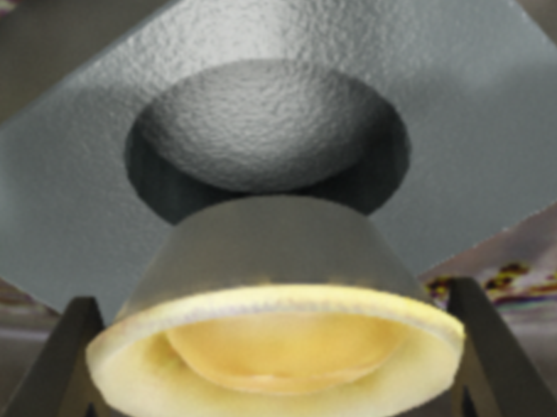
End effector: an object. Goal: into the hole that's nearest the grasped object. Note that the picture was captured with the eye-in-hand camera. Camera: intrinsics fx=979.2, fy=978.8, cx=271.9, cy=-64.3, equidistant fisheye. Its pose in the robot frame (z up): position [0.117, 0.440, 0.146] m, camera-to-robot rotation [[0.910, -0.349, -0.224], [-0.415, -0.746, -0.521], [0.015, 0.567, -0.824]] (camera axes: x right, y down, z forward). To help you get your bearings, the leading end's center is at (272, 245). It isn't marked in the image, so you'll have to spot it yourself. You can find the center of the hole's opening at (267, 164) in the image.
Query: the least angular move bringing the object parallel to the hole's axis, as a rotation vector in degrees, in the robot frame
[-9, 3, 0]
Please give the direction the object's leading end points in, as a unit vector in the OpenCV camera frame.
[-0.03, -0.69, 0.72]
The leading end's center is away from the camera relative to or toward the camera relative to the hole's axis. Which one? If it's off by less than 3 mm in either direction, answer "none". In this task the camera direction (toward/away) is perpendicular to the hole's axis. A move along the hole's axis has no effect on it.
none
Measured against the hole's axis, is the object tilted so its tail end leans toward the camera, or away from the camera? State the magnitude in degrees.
Away, 9°
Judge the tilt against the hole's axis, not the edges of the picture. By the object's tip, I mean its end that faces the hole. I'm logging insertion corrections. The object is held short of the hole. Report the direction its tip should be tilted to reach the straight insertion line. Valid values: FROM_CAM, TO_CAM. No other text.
FROM_CAM
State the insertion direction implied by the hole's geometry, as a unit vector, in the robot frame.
[0.00, 0.00, -1.00]
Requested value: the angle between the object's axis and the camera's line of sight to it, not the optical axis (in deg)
62°
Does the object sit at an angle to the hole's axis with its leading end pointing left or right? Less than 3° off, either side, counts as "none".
none
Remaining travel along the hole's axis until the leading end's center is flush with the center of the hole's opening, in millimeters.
17 mm
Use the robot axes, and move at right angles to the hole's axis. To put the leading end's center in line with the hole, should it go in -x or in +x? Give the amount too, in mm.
-x, 1 mm
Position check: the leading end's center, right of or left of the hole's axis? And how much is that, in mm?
Right, 1 mm
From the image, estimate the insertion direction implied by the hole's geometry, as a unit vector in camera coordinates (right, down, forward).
[-0.02, -0.57, 0.82]
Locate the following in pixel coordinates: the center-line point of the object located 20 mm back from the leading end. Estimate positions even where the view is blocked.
(277, 368)
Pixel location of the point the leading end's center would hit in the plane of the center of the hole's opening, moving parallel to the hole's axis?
(271, 163)
